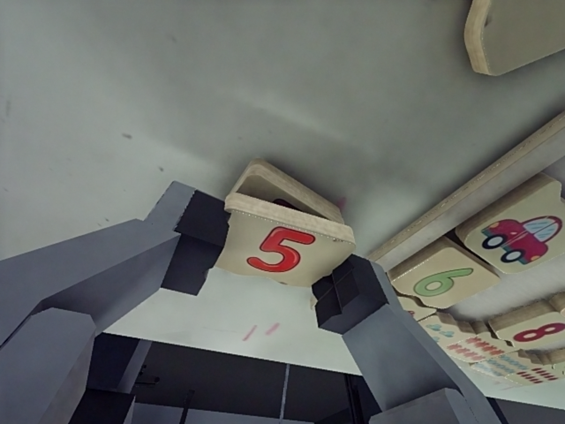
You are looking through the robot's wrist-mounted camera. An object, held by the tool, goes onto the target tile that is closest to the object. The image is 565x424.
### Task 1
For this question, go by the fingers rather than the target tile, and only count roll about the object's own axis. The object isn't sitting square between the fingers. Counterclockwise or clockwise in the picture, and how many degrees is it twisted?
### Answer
Counterclockwise, 9°
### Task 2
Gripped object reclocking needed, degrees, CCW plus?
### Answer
-9°
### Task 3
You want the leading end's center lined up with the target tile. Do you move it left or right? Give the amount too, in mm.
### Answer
0 mm
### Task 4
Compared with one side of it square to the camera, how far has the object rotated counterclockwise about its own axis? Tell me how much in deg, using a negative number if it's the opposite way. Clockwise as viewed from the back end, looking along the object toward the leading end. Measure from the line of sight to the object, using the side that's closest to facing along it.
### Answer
-17
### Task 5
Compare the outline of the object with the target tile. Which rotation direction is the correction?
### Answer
Clockwise
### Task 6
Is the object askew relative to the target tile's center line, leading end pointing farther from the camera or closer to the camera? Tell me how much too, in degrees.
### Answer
7° closer
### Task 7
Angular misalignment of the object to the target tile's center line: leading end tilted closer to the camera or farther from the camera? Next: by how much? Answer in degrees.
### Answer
7° closer
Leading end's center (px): (278, 241)
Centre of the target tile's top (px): (277, 234)
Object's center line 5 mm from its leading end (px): (277, 255)
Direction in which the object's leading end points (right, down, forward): [0.05, -0.70, 0.71]
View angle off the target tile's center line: 44°
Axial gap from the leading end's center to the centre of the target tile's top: 3 mm
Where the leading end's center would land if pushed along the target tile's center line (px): (278, 234)
